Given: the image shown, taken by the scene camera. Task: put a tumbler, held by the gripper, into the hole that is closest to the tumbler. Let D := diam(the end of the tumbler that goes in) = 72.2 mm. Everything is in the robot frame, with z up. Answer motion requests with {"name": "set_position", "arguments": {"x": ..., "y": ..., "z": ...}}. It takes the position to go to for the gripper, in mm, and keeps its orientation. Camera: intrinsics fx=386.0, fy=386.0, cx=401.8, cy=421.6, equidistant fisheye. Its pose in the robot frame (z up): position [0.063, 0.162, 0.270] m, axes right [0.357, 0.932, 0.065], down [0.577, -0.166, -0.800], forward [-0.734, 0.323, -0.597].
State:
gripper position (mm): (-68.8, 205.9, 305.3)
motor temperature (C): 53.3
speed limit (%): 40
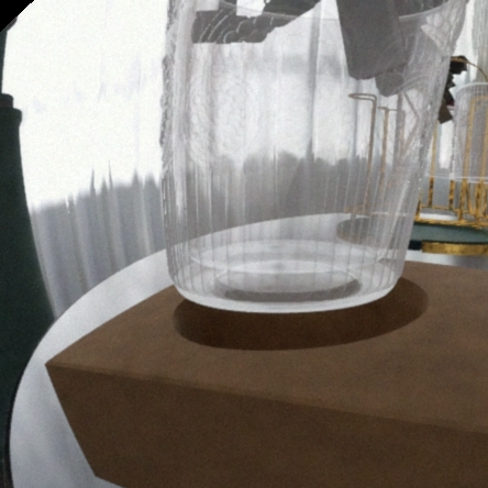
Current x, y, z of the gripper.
(-68.8, 205.9, 305.3)
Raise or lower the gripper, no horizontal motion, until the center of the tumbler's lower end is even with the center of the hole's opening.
{"name": "set_position", "arguments": {"x": -68.8, "y": 205.9, "z": 303.2}}
